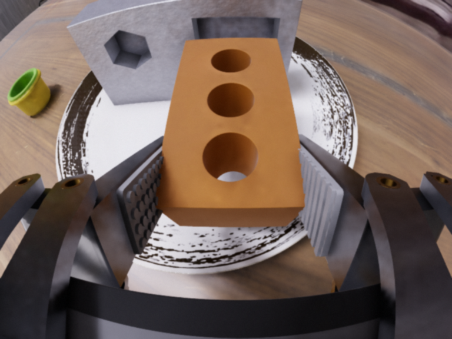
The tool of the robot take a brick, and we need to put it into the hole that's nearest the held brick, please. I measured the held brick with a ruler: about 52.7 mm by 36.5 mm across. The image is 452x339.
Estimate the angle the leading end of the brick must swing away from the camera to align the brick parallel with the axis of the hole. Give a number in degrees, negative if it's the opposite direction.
-1
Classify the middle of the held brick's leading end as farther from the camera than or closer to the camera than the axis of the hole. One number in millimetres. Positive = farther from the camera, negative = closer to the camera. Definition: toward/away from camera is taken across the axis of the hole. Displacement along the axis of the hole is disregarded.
6.2
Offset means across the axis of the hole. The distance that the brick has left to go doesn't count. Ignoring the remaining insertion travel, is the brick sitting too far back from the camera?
Yes.
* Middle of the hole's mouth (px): (236, 40)
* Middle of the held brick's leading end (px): (232, 61)
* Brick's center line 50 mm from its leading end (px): (232, 124)
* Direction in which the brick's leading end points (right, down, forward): [0.02, -0.91, 0.42]
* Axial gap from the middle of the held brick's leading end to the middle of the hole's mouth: 15.1 mm
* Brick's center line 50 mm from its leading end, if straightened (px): (232, 125)
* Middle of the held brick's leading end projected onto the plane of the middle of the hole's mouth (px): (232, 47)
